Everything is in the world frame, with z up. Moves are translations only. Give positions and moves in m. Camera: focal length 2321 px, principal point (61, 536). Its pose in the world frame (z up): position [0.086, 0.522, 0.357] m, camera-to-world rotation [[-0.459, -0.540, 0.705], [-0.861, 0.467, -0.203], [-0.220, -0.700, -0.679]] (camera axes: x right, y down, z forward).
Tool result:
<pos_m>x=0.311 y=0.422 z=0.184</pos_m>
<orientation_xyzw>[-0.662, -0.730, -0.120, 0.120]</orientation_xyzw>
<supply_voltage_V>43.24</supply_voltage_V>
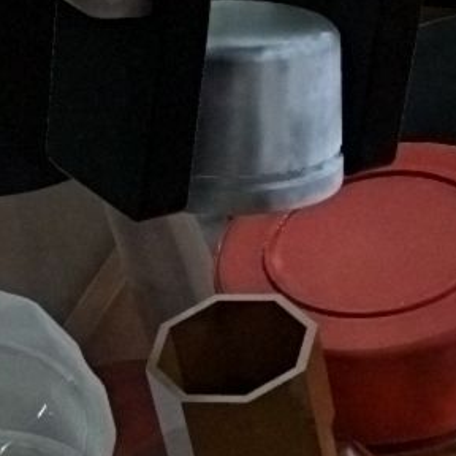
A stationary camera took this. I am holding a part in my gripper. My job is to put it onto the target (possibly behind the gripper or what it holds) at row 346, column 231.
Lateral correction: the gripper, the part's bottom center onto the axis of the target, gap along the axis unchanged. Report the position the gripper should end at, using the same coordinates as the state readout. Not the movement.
x=0.316 y=0.424 z=0.184
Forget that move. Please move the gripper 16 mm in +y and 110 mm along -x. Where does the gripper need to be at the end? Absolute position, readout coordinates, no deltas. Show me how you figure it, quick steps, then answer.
Now at x=0.311 y=0.422 z=0.184
Move by x=-0.110 y=0.016 z=0.000
x: 0.311 - 0.110 = 0.201
y: 0.422 + 0.016 = 0.438
z: 0.184 + 0.000 = 0.184
Final answer: x=0.201 y=0.438 z=0.184
